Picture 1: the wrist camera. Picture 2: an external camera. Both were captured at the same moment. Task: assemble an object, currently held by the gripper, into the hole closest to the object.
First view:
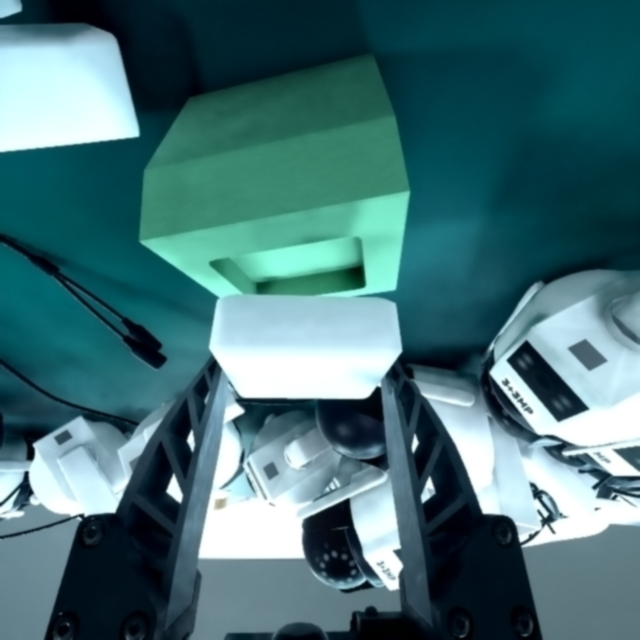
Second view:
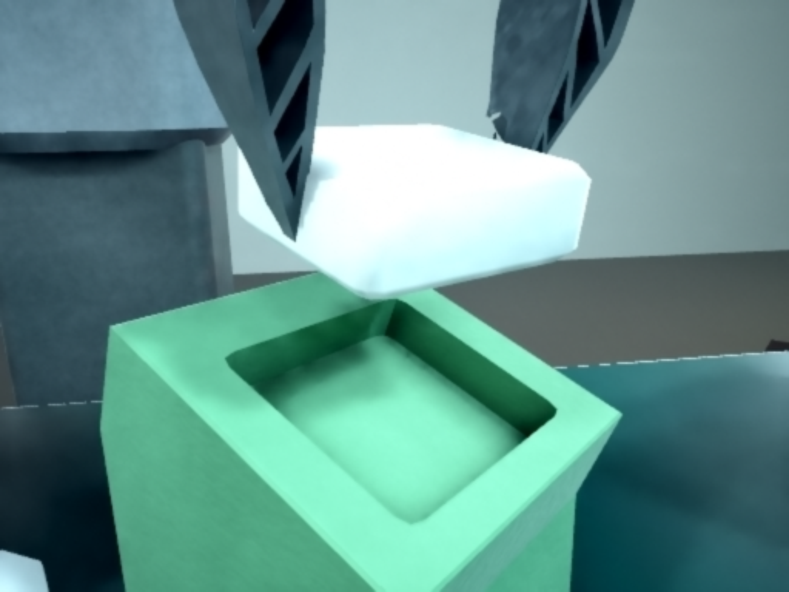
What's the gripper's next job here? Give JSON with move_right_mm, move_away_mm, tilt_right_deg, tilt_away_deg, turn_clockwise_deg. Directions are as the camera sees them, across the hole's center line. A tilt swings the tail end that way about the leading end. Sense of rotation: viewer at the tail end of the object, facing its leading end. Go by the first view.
{"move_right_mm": -2.0, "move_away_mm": 15.2, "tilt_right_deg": 5, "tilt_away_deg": 12, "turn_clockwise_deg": -14}
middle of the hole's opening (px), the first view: (297, 276)
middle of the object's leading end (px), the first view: (306, 328)
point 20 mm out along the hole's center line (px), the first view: (300, 318)
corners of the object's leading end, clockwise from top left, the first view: (220, 291), (393, 295), (366, 353), (244, 351)
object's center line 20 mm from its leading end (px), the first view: (305, 378)
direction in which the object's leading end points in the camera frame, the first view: [-0.01, -0.88, 0.47]
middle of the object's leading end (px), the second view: (404, 241)
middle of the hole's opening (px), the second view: (401, 385)
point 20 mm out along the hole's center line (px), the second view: (428, 312)
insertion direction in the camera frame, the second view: [-0.28, 0.84, 0.47]
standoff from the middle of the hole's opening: 28.6 mm
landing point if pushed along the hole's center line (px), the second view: (370, 345)
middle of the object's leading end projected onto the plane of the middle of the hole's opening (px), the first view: (301, 261)
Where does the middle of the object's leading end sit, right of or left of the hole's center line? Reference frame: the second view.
left
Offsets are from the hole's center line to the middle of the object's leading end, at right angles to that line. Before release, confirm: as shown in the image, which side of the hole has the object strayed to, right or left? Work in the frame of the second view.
Left
